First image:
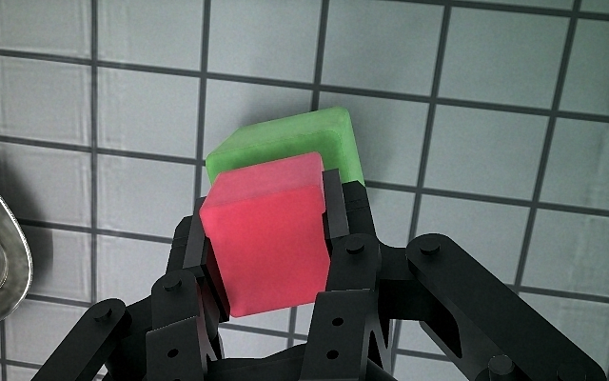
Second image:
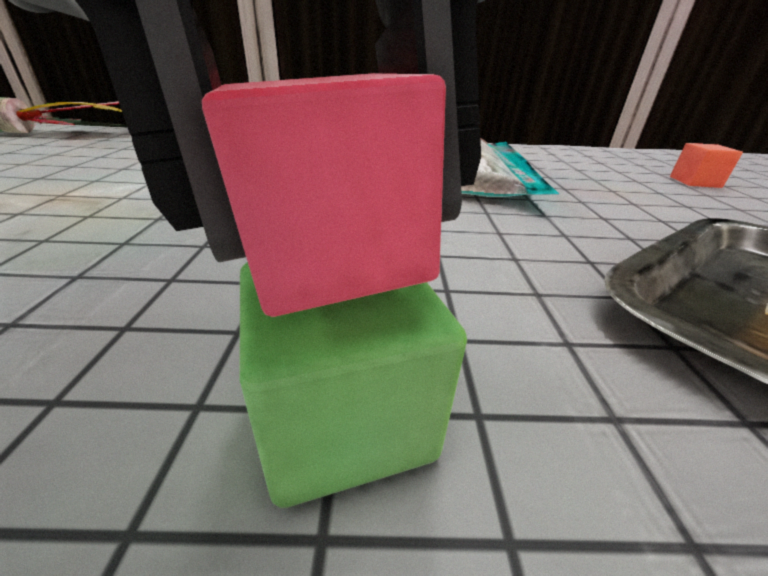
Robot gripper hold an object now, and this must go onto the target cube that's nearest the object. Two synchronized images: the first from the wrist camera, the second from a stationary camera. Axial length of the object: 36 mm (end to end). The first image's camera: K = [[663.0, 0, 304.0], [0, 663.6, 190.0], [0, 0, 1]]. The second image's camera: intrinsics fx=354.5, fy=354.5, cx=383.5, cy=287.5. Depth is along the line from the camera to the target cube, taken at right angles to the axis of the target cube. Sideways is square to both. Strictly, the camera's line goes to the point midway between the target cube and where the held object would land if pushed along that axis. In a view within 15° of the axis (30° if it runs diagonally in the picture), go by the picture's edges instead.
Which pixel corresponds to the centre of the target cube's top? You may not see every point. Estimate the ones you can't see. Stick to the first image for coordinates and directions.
[284, 208]

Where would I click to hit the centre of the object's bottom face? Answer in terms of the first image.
[280, 210]

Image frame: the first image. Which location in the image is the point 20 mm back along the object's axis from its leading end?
[276, 233]

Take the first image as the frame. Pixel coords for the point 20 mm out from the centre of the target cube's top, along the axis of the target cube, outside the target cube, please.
[275, 228]

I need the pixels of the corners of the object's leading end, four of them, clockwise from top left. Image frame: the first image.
[216, 172], [319, 149], [342, 248], [244, 268]

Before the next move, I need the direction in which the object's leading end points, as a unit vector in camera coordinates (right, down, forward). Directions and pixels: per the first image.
[0.03, -0.32, 0.95]

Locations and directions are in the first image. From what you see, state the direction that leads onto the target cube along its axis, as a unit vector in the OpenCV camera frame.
[0.12, -0.29, 0.95]

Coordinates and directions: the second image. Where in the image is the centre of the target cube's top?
[341, 290]

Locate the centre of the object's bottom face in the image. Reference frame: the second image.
[339, 260]

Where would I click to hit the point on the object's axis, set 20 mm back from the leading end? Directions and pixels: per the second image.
[327, 173]

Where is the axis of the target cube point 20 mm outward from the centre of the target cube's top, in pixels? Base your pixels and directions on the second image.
[339, 216]

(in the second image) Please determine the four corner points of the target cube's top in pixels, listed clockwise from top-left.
[241, 258], [397, 241], [469, 331], [242, 376]

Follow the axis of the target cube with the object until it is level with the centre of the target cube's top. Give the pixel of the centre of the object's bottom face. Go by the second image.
[340, 296]

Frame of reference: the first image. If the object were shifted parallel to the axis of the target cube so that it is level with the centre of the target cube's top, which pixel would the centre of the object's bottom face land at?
[285, 201]

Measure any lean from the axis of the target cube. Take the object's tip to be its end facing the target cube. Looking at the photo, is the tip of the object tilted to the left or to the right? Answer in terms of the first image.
To the left.

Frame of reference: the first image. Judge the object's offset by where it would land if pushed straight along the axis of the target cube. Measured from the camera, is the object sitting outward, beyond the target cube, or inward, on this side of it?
Inward

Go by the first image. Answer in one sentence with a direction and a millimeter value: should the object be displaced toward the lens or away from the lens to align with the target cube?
It should be displaced 2.5 mm away from the lens.

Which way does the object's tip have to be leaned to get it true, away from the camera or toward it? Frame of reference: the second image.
Away

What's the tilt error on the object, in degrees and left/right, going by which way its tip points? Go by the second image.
6° right

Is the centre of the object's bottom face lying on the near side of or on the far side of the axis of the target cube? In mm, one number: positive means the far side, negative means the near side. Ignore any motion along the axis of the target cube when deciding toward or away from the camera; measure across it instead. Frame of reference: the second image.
-2.6

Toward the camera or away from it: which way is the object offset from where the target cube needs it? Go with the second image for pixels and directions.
Toward
